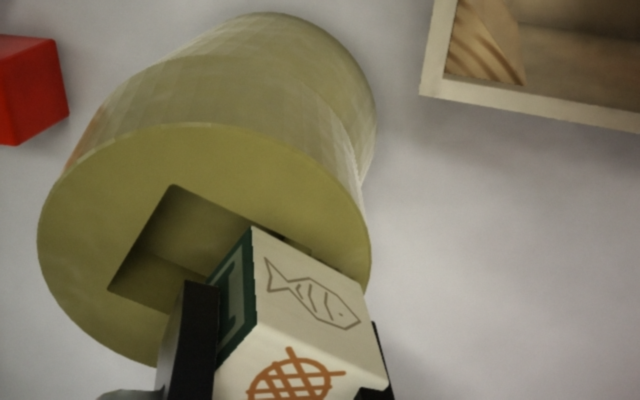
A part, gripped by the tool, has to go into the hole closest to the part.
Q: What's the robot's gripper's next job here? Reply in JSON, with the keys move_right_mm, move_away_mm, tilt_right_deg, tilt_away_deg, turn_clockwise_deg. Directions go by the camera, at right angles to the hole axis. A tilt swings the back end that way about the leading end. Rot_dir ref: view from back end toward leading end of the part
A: {"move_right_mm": -14.3, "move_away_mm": -1.5, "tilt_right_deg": -4, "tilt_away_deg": 4, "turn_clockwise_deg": -5}

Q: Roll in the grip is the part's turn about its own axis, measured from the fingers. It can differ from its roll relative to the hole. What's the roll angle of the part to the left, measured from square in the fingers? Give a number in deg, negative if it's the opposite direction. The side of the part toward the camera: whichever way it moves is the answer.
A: -15
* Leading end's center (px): x=268, y=299
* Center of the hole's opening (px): x=208, y=270
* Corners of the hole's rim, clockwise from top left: x=170, y=182, x=313, y=250, x=238, y=342, x=105, y=290
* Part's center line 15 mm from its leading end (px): x=272, y=347
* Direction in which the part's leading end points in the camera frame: [-0.12, -0.51, 0.85]
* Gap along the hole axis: 6.5 mm
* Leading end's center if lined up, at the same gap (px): x=205, y=289
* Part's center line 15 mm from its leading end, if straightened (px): x=266, y=351
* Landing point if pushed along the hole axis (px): x=269, y=280
